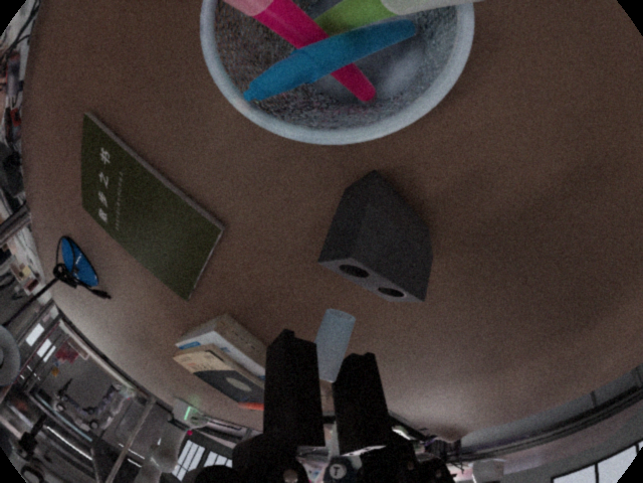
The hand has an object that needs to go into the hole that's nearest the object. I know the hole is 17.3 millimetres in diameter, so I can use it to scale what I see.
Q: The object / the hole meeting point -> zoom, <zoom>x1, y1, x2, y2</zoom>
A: <zoom>260, 240, 470, 450</zoom>
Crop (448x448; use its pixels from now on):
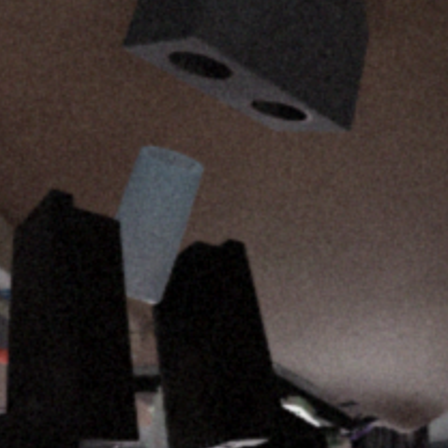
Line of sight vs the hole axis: 72 deg
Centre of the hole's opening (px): [200, 65]
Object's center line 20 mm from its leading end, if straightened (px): [144, 241]
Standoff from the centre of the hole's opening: 26 mm
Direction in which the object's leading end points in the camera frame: [0.33, -0.82, 0.46]
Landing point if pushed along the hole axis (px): [204, 55]
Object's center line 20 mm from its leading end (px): [143, 241]
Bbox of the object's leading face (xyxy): [139, 146, 203, 171]
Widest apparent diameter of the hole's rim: 67 px
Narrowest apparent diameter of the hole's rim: 21 px
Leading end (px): [171, 159]
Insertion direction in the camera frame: [0.32, -0.87, 0.37]
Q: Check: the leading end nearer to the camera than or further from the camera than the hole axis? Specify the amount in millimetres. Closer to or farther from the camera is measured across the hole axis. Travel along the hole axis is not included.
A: 9 mm nearer
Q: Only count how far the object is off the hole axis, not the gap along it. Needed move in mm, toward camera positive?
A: -9 mm
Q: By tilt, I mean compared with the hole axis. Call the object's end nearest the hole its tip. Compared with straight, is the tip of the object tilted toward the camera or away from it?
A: The tip is tilted 6° away from the camera.
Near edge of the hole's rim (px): [203, 55]
